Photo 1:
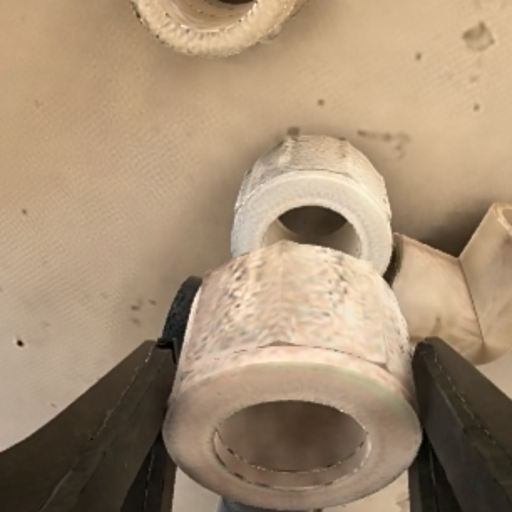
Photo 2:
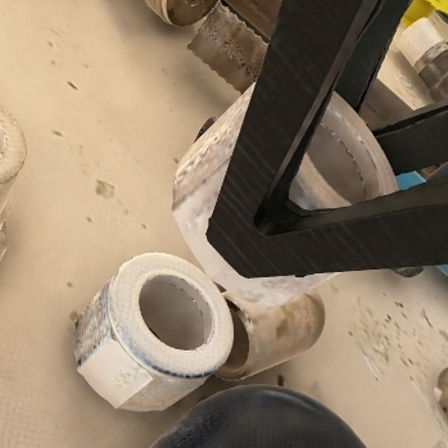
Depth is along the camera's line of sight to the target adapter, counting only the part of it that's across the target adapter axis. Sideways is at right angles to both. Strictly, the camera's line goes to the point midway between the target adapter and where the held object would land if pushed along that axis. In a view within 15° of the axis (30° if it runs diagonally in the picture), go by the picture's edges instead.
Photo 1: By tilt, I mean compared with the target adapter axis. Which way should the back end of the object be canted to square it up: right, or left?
It should be canted left.
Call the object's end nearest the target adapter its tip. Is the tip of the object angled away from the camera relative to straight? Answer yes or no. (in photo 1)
no
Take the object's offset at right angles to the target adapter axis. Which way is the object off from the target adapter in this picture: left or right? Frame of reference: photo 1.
left
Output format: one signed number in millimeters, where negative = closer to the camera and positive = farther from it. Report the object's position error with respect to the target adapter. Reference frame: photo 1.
-3.8
